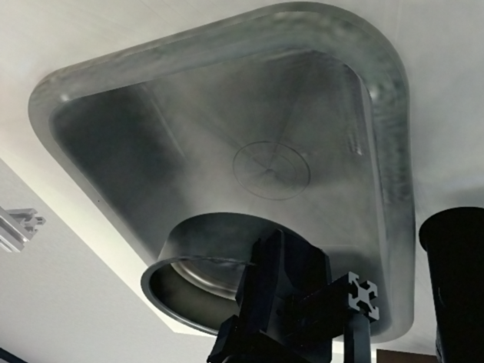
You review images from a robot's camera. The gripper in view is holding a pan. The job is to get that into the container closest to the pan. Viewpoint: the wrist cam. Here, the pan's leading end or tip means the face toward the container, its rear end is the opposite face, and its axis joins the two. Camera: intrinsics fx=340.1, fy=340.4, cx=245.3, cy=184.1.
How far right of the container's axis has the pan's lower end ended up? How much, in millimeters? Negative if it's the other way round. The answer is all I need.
+1.1

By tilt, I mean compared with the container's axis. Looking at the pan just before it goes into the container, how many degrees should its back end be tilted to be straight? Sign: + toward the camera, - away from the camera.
+2°

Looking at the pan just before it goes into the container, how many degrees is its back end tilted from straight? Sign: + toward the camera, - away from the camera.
-2°

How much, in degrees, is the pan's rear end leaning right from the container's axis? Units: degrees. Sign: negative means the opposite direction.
+4

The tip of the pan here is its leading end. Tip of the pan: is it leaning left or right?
Left.

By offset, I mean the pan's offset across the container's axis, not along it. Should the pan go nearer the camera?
No

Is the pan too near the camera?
Yes
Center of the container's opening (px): (245, 247)
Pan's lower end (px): (243, 258)
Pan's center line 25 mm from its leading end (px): (235, 299)
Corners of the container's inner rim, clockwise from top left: (20, 107), (372, 22), (401, 344), (202, 323)
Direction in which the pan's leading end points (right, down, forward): [0.18, -0.73, 0.66]
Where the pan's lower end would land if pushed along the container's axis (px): (247, 246)
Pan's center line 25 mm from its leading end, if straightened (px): (232, 298)
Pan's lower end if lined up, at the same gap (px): (241, 259)
